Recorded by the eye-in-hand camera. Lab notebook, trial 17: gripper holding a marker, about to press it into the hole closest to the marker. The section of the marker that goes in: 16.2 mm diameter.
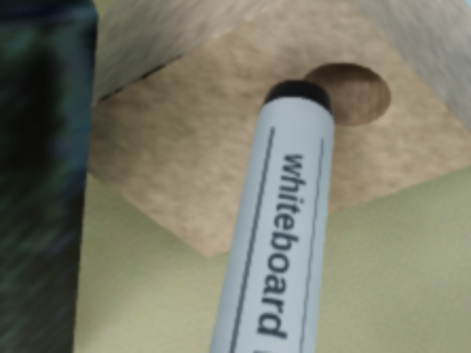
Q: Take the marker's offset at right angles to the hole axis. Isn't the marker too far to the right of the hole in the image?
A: No

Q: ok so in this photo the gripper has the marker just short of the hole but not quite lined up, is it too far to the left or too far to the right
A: too far to the left

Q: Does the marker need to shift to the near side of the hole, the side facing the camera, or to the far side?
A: far

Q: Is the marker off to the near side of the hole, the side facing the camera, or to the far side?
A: near

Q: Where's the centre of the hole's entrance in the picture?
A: (344, 95)

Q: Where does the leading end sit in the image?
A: (299, 99)

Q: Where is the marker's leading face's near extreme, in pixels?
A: (301, 76)

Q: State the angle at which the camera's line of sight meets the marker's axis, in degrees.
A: 49 degrees

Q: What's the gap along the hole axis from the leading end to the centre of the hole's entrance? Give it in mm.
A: 5 mm

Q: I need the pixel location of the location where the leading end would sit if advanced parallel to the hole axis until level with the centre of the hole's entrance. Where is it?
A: (302, 82)
